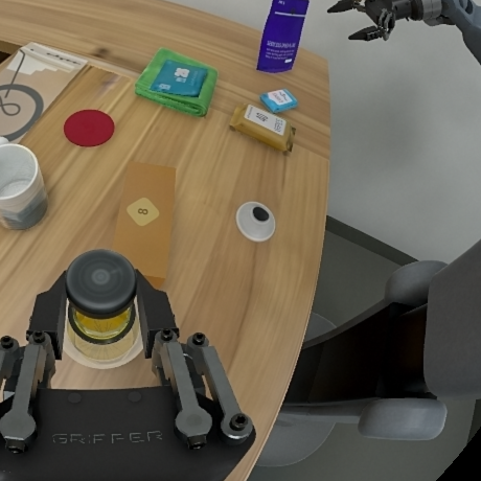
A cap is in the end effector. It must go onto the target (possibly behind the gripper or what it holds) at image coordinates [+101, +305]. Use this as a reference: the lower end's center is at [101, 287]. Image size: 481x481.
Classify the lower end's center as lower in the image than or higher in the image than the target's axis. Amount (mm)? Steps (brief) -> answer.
Lower end at [101, 287], target at [101, 305]
Gap along the axis ≈ 4.8 mm
Pushed straight on, it lands at [101, 289]
Its miss has a component of 16.6 px toward the top of the picture
Scale that way ≈ 1.63 px/mm
Offset = 16.6 / 1.63 = 10.2 mm
Final answer: Higher, 10.2 mm
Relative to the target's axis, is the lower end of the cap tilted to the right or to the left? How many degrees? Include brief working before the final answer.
Lower end at [101, 287]
10 mm back along its center line: [100, 279]
If it were straight, that would be at [100, 282]
The difference has a component of 0.0 px to the left
At about 1.83 px/mm, that's 0.0 / 1.83 = 0.0 mm
Its top leans asin(0.0 / 10) = 0° that way
Final answer: 0 degrees
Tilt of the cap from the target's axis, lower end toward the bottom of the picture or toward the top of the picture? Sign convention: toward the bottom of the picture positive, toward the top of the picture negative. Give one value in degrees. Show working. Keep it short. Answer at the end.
Lower end at [101, 287]
10 mm back along its center line: [100, 279]
If it were straight, that would be at [100, 282]
The difference has a component of 3.4 px toward the top of the picture
At about 1.72 px/mm, that's 3.4 / 1.72 = 2.0 mm
Its top leans asin(2.0 / 10) = 12° that way, so its lower end points toward the bottom of the picture
Final answer: 12
